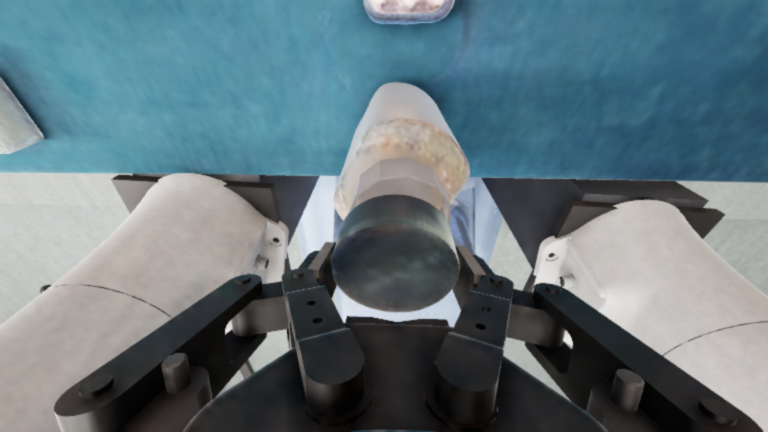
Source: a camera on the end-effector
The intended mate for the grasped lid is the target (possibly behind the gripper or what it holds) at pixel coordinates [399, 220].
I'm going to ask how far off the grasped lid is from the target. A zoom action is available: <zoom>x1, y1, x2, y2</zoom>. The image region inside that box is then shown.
<zoom>250, 90, 480, 320</zoom>
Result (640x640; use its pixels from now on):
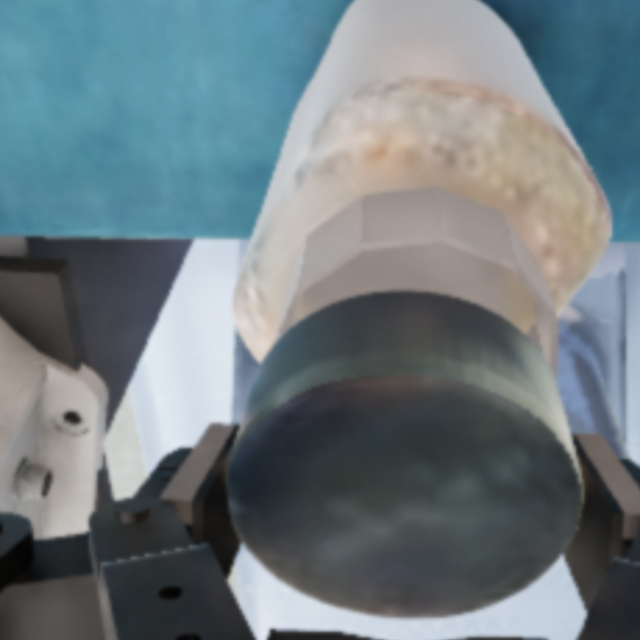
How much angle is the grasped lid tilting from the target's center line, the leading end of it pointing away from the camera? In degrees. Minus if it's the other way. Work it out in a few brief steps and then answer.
Leading end at (404, 421)
20 mm back along its center line: (403, 496)
If it were straight, that would be at (405, 495)
The difference has a component of 0.8 px farther from the camera
At about 4.04 px/mm, that's 0.8 / 4.04 = 0.2 mm
Its rear end leans asin(0.2 / 20) = 1° that way, so its leading end points closer to the camera
=> -1
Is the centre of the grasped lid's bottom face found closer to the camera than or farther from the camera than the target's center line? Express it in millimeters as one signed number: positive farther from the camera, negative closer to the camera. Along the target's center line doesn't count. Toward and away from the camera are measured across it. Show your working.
Leading end at (404, 421), target at (417, 363)
Gap along the axis ≈ 3.6 mm
Pushed straight on, it lands at (404, 410)
Its miss has a component of 46.5 px farther from the camera
Scale that way ≈ 4.03 px/mm
Offset = 46.5 / 4.03 = 11.5 mm
=> 11.5
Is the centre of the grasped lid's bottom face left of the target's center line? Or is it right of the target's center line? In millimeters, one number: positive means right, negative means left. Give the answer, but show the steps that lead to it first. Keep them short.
Leading end at (404, 421), target at (417, 363)
Gap along the axis ≈ 3.6 mm
Pushed straight on, it lands at (404, 410)
Its miss has a component of 14.8 px left
Scale that way ≈ 5.1 px/mm
Offset = 14.8 / 5.1 = 2.9 mm
=> -2.9
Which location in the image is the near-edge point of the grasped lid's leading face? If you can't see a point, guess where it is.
(399, 288)
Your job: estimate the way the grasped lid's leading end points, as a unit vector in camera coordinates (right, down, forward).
[0.04, -0.58, 0.81]
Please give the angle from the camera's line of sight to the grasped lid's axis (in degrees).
41
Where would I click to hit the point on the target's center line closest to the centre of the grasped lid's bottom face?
(417, 374)
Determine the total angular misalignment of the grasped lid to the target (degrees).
1
